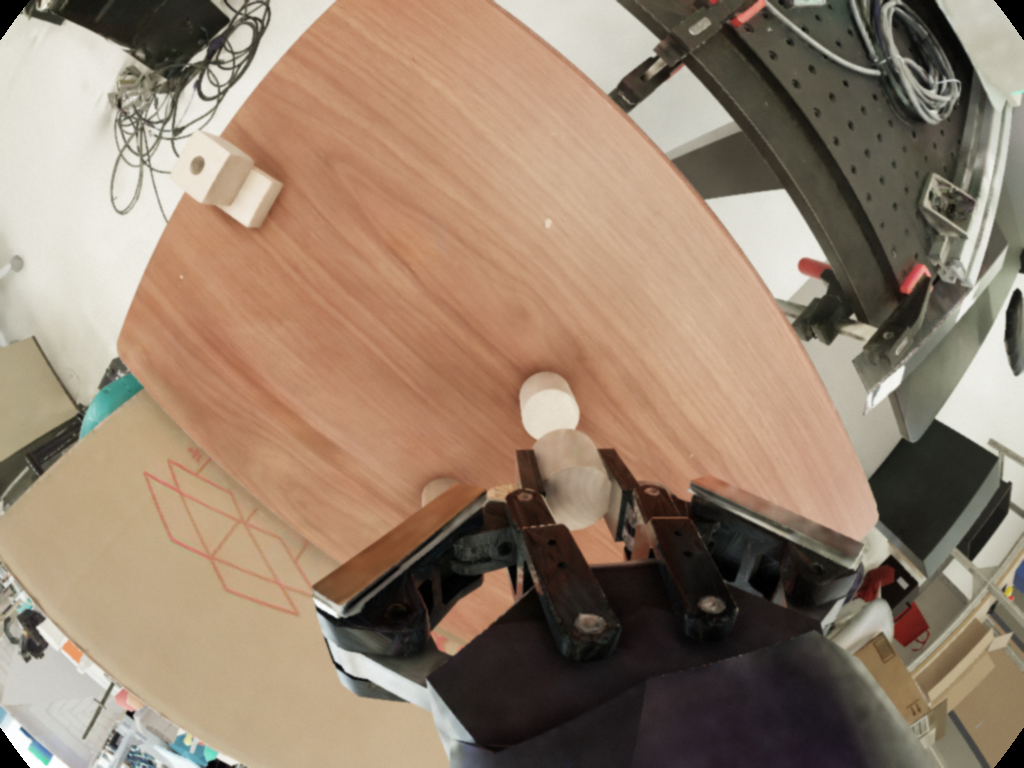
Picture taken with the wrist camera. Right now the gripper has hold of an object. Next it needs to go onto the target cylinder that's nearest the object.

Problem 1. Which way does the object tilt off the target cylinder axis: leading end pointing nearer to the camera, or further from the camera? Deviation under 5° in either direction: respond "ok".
ok
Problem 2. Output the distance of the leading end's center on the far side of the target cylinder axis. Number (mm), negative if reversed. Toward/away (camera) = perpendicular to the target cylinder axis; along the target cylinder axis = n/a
3.0
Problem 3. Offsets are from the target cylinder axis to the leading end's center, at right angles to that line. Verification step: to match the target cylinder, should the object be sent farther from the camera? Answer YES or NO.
NO
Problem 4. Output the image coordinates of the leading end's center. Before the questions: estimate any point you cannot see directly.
[562, 459]
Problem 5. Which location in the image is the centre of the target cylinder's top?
[551, 416]
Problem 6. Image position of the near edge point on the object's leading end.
[554, 429]
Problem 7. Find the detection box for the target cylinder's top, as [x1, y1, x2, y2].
[521, 389, 579, 442]
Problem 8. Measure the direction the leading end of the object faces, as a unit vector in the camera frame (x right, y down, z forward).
[-0.05, -0.32, 0.94]
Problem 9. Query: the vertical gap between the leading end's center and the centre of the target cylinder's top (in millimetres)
38.2 mm
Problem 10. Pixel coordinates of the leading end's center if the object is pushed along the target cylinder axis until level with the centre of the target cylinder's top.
[552, 421]
